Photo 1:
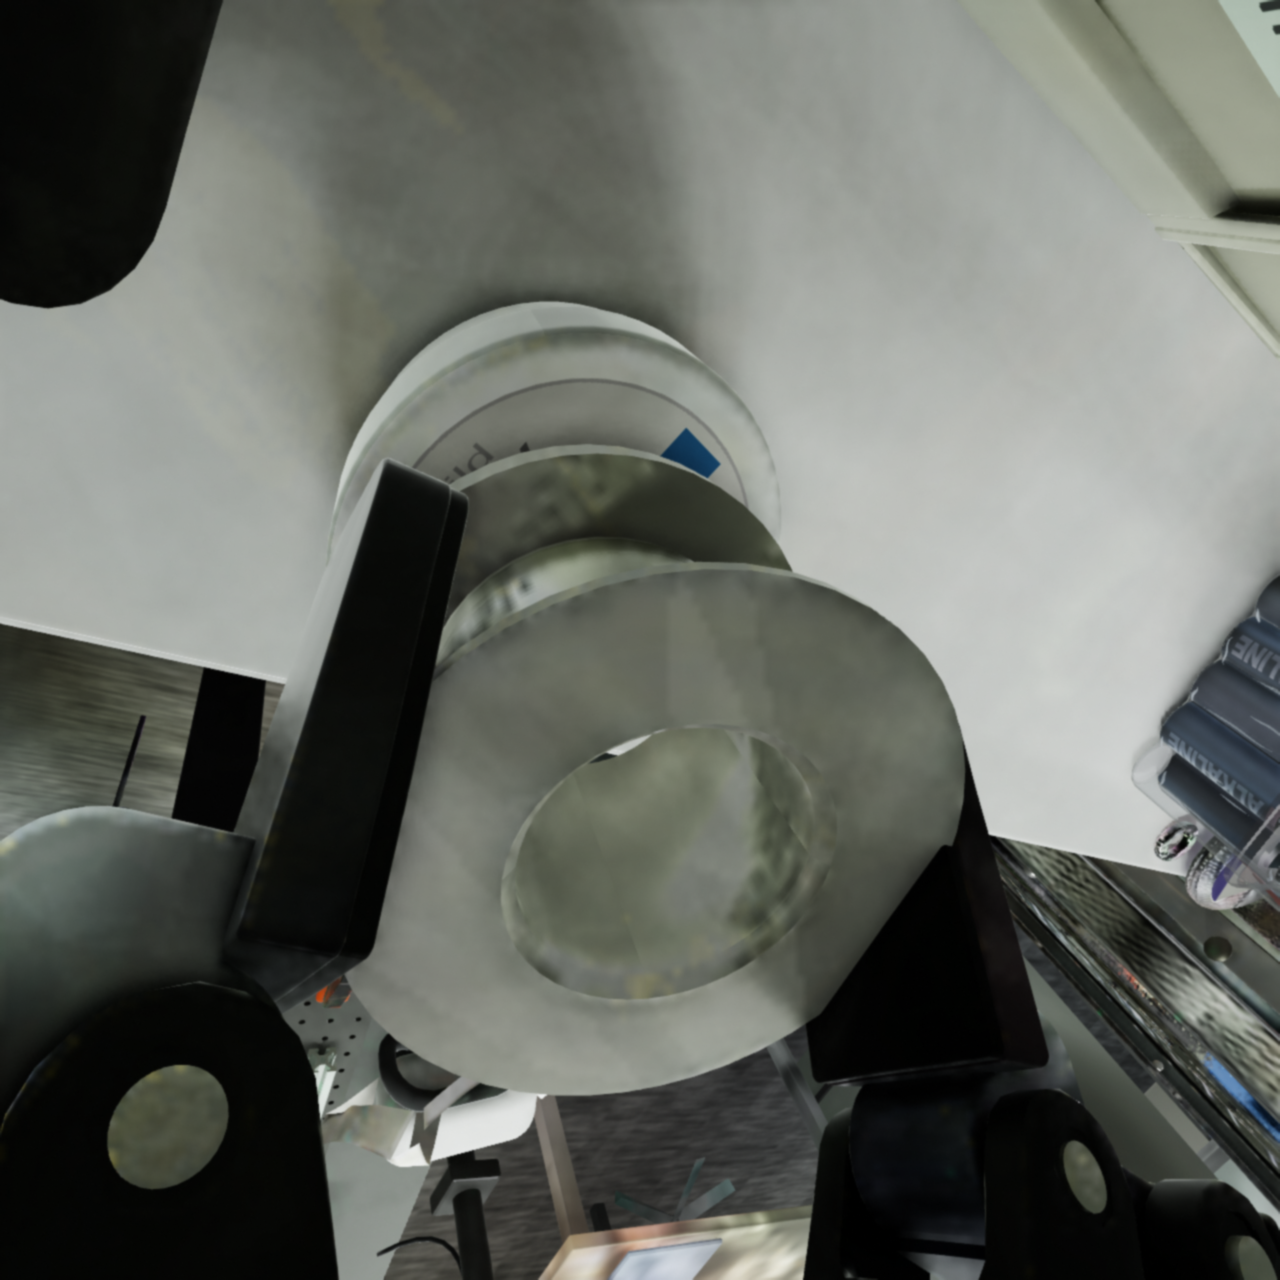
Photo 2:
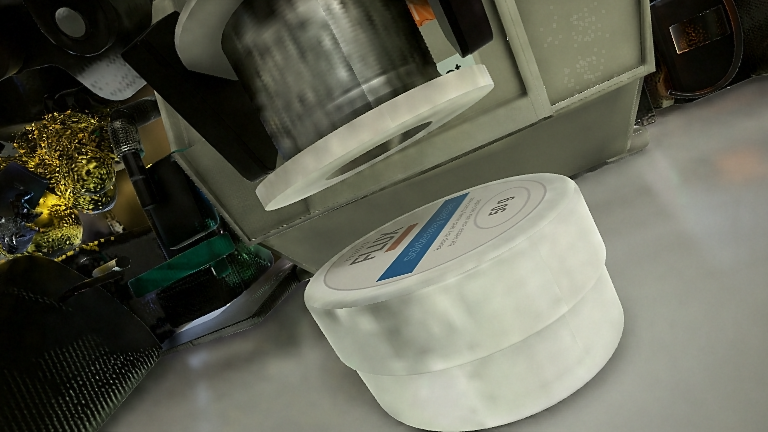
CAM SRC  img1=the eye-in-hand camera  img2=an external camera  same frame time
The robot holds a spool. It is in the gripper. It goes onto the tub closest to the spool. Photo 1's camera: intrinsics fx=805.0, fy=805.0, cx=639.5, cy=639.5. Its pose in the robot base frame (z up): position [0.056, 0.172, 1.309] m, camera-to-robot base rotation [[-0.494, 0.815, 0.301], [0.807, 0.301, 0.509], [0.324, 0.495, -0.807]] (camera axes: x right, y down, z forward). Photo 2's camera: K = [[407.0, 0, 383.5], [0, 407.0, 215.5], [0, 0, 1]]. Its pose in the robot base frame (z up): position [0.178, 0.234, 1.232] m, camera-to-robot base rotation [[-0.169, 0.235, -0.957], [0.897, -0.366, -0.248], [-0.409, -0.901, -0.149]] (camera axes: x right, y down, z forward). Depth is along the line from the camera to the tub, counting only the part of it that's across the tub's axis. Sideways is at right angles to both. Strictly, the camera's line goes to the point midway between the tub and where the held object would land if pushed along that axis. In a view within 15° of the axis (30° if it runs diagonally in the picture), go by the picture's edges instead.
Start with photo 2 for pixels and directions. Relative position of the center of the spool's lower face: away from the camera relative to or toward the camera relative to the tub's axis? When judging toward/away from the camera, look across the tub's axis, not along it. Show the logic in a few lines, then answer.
Photo 2: leading end at (378, 151), tub at (428, 227)
Photo 1: leading end at (584, 671), tub at (575, 577)
Let g be the gap along the axis, d the offset away from photo 2's camera, and s the offset to the right in photo 2
s ≈ -3.4 mm
In photo 2 it looks 19.3 mm out along the axis: 0.98 g + 0.22 d = 19.3
In photo 1 it looks -4.7 mm across the axis (right is positive): 0.72 d + 0.69 s = -4.7
Solving: g = 20.4 mm, d = -3.3 mm
Answer: Toward

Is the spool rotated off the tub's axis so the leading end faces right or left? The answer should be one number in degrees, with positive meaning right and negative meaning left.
4

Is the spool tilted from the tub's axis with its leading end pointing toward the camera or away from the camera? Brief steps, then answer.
Leading end at (378, 151)
30 mm back along its center line: (311, 26)
If it were straight, that would be at (318, 17)
The difference has a component of 4.3 px away from the camera
At about 1.67 px/mm, that's 4.3 / 1.67 = 2.6 mm
Its rear end leans asin(2.6 / 30) = 5° that way, so its leading end points toward the camera
Answer: Toward
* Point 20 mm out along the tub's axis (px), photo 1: (618, 650)
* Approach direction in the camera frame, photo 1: [-0.32, -0.49, 0.81]
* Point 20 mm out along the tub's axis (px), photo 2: (393, 147)
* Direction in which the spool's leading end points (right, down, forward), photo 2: [0.47, 0.88, 0.06]
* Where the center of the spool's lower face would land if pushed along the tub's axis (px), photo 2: (416, 236)
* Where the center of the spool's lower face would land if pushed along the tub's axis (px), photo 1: (545, 593)

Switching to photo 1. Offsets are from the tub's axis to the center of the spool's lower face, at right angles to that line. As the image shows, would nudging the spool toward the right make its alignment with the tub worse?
No

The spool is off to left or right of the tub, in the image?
Left
